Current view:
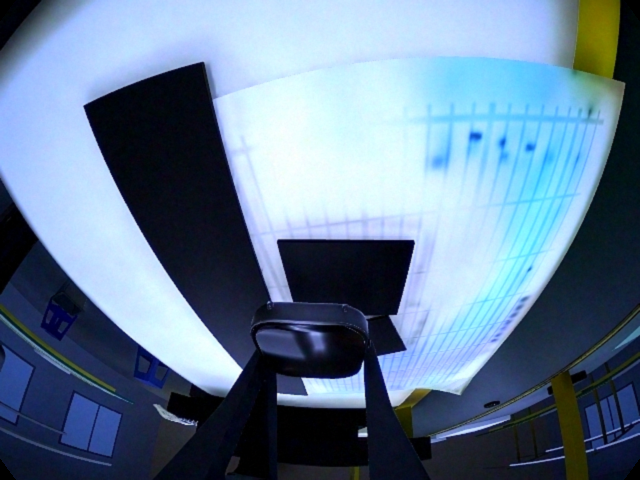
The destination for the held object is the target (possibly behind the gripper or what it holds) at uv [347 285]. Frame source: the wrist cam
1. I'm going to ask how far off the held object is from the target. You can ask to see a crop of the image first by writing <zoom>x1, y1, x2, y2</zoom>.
<zoom>190, 110, 490, 410</zoom>
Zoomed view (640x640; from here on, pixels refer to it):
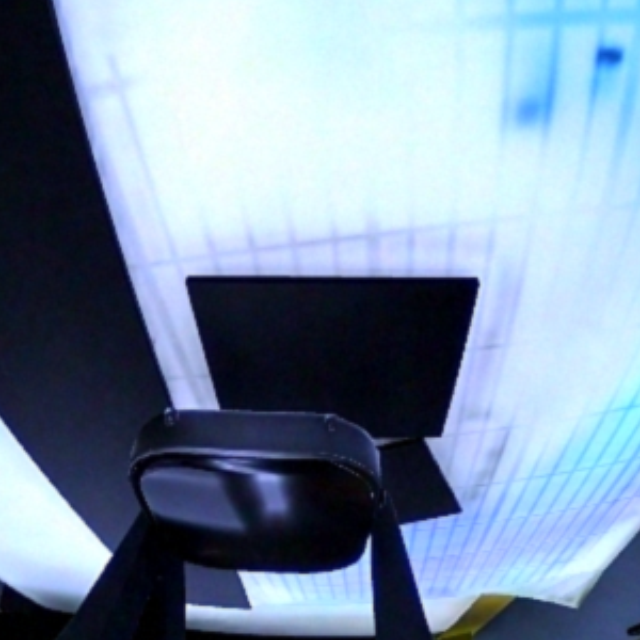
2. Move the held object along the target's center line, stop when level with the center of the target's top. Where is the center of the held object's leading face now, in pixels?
x=268, y=382
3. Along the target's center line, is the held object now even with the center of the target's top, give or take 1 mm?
no
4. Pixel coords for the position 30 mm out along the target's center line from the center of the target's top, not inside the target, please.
x=335, y=511
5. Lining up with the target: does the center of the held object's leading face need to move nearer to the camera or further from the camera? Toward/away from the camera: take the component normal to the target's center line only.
nearer
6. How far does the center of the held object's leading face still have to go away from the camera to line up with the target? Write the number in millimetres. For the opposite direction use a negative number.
-3.5
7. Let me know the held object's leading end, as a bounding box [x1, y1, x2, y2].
[142, 398, 370, 523]
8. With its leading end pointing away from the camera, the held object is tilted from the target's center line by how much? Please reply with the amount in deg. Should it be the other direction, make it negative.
3
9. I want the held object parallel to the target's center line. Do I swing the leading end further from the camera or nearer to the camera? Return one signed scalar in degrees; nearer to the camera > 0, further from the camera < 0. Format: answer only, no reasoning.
3
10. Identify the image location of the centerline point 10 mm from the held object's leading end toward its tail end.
x=257, y=520
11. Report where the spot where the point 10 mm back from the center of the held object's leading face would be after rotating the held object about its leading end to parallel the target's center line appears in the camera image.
x=257, y=521
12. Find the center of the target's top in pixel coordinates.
x=335, y=375
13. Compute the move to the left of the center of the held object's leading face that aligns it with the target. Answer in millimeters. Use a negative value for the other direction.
-13.7
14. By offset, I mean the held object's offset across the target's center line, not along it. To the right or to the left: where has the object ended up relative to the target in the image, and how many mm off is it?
To the left, 13.7 mm
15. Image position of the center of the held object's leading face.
x=261, y=472
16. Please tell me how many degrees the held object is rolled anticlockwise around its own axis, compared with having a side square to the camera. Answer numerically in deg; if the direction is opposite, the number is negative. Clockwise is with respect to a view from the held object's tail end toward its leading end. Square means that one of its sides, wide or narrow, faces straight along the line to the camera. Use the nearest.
5
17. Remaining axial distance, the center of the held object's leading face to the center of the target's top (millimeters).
21.1 mm
